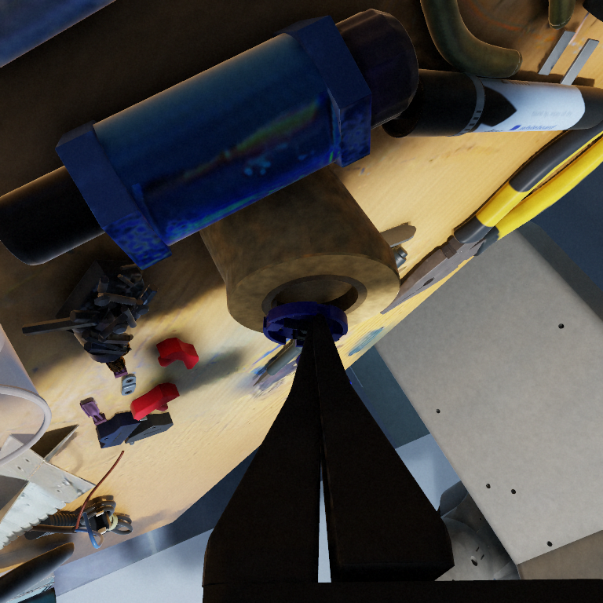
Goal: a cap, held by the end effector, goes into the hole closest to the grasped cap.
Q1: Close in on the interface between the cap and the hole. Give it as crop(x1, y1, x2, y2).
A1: crop(170, 200, 370, 400)
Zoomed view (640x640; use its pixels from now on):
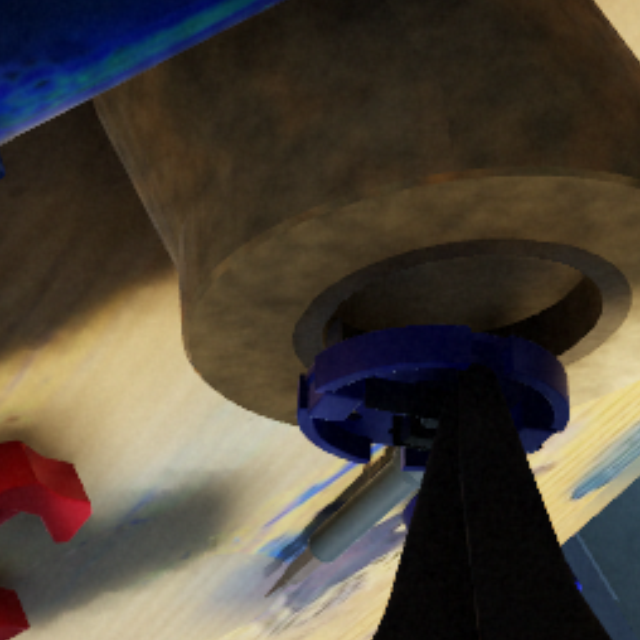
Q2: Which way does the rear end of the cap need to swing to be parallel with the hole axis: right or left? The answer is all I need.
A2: right
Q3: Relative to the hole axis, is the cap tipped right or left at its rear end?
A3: left
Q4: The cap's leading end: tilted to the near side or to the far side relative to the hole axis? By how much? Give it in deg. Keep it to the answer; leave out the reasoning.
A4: 1° to the far side
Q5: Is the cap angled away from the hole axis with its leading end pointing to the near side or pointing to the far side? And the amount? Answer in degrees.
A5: 1° to the far side
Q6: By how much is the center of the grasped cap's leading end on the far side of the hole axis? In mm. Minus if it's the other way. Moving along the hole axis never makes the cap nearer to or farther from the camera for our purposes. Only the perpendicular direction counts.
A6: -3.0
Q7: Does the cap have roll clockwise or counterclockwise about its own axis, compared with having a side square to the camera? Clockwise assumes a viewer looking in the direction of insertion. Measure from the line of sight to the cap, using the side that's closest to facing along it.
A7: clockwise
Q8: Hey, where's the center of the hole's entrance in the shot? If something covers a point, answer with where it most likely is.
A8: [462, 326]
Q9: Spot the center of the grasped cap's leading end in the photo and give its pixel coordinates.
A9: [432, 342]
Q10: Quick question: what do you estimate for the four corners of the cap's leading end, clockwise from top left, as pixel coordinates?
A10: [338, 316], [534, 353], [519, 367], [326, 331]
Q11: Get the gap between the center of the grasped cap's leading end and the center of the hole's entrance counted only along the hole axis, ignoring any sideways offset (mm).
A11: 2.9
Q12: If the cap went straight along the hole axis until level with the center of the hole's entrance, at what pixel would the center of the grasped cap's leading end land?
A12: [428, 318]
